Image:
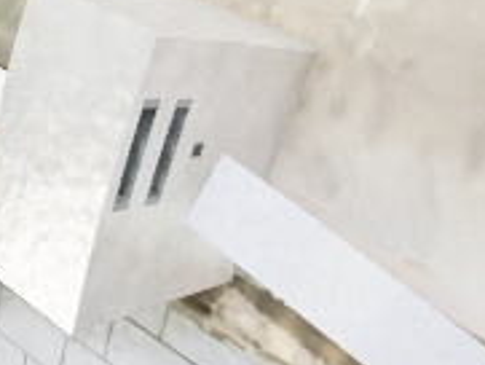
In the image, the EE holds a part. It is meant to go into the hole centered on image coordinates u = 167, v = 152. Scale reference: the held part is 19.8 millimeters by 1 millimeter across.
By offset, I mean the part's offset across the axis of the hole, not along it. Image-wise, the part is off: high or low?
Low

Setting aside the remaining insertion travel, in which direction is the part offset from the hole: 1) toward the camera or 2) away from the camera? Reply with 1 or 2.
2

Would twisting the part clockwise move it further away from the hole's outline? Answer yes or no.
Yes

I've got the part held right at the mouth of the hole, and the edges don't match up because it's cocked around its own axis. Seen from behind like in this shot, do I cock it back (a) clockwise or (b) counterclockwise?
b

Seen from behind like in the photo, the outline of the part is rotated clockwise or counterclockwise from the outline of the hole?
clockwise

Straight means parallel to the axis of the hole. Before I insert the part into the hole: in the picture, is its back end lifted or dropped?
Dropped

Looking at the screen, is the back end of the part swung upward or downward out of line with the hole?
downward
